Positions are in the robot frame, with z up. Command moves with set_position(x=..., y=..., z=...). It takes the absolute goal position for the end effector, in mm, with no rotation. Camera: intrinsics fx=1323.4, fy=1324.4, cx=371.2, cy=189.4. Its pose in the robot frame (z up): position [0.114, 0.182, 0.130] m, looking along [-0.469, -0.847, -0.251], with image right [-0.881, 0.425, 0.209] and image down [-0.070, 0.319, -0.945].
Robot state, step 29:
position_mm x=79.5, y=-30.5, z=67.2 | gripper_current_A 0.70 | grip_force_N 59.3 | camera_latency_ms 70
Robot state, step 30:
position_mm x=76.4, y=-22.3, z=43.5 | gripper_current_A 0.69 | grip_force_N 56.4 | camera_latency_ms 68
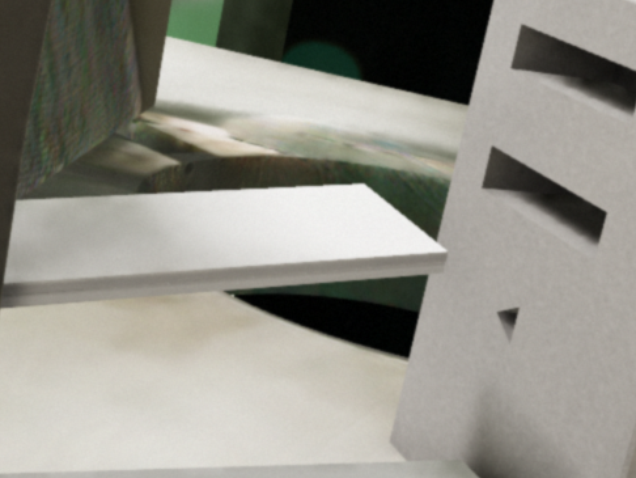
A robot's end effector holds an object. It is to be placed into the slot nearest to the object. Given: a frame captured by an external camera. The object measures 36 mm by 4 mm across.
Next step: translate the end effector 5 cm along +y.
set_position(x=76.4, y=27.7, z=43.5)

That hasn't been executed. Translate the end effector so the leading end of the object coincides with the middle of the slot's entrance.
set_position(x=47.5, y=-22.3, z=50.7)
